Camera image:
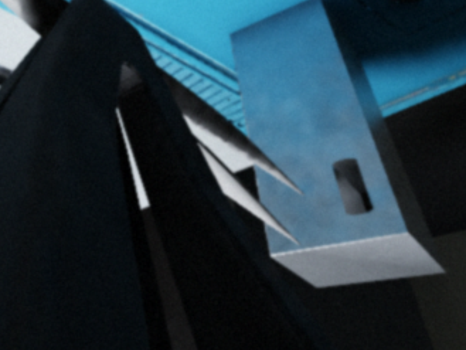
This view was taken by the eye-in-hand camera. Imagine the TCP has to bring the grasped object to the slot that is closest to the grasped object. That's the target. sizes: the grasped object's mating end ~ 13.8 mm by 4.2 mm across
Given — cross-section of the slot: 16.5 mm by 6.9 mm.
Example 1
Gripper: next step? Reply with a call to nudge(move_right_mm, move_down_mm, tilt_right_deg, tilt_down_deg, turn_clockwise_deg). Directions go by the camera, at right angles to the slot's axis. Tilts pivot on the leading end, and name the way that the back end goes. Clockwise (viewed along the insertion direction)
nudge(12.8, -10.1, 0, 0, -17)

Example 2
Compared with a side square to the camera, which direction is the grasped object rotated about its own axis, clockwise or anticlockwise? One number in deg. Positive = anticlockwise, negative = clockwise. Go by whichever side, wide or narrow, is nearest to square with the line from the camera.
34.0

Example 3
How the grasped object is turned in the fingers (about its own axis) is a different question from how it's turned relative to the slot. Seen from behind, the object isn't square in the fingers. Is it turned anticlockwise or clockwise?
clockwise

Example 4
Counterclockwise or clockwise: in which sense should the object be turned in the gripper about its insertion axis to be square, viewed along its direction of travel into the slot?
Counterclockwise

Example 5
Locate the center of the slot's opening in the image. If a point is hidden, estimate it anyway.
(351, 185)

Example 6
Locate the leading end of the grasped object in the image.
(302, 219)

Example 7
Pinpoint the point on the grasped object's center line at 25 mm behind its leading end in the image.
(258, 184)

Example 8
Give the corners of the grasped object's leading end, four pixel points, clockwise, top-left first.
(302, 193), (305, 194), (301, 245), (299, 245)

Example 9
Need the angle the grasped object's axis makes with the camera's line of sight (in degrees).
27.4

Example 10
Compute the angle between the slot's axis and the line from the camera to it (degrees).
27.0

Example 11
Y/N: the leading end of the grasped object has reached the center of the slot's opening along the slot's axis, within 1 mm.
no

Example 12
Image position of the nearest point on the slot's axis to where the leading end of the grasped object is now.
(334, 168)

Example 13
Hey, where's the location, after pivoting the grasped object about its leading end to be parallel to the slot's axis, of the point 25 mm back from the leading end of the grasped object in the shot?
(258, 183)

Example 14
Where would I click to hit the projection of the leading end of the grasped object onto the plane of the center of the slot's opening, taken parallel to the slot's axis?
(320, 233)
